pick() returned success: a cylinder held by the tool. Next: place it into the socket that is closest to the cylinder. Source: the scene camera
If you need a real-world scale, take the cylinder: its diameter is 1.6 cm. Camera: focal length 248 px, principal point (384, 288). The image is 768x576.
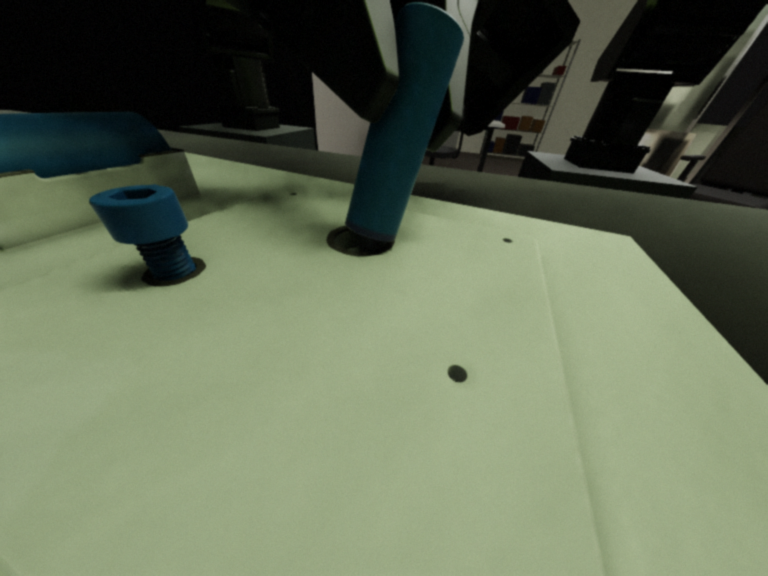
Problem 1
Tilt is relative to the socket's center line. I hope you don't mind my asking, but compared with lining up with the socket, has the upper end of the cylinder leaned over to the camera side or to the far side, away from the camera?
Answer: Far side
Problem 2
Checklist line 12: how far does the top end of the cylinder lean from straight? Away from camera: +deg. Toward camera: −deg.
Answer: 12°
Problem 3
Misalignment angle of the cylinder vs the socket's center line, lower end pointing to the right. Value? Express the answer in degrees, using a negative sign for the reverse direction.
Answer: -15
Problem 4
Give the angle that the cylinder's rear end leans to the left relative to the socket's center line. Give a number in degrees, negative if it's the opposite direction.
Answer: -15
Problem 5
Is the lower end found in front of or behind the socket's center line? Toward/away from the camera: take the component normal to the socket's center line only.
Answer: In front
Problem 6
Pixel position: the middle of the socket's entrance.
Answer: (360, 238)
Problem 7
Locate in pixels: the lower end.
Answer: (370, 232)
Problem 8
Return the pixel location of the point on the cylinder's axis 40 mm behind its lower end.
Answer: (417, 75)
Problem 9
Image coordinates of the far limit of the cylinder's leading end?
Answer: (368, 226)
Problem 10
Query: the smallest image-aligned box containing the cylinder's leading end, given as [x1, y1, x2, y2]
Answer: [344, 222, 394, 242]
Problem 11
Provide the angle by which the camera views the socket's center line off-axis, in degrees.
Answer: 63 deg
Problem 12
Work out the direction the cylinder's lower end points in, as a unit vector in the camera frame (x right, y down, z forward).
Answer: [-0.31, 0.87, 0.40]
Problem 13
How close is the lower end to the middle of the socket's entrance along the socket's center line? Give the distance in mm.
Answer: 3.6 mm
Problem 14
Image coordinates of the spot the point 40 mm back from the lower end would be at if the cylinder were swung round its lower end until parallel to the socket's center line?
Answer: (375, 54)
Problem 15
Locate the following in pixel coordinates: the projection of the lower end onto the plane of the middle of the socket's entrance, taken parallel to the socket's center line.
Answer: (369, 242)
